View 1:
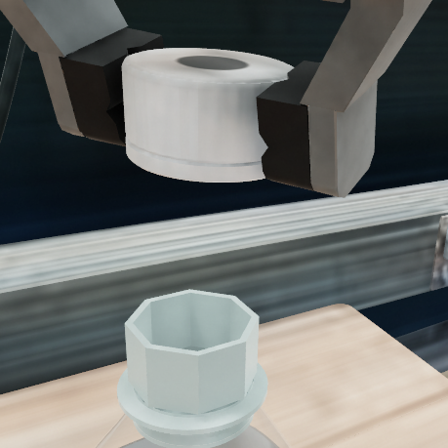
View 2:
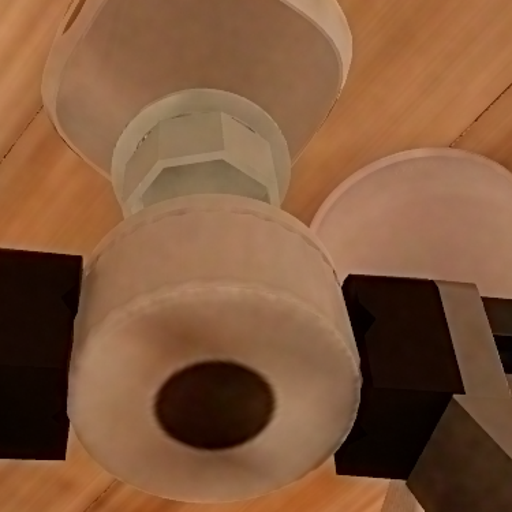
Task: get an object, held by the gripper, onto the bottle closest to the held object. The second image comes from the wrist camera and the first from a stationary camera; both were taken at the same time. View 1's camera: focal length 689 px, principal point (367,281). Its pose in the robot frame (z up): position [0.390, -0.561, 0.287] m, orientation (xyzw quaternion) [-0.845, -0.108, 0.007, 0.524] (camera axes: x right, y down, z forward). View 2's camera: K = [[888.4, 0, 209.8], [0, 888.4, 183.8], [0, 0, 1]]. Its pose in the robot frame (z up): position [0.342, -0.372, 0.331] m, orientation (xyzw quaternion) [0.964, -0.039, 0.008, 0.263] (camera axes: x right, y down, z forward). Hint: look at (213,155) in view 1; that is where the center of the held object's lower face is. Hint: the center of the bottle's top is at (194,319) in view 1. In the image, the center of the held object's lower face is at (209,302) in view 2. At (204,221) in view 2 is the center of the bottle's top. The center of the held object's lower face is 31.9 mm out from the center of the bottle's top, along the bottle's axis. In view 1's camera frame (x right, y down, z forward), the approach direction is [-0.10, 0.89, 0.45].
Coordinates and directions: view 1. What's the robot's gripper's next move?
Shift the object 3.8 mm left and 8.1 mm to the near side. Then guide it straight on.
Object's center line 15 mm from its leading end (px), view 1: (213,76)
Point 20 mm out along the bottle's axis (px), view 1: (192,228)
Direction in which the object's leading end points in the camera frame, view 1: [-0.10, 0.89, 0.45]
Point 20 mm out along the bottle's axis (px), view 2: (208,300)
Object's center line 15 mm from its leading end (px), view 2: (214,390)
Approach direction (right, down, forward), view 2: [-0.03, -0.51, 0.86]
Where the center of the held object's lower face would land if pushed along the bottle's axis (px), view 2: (202,172)
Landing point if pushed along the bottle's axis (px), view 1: (212,299)
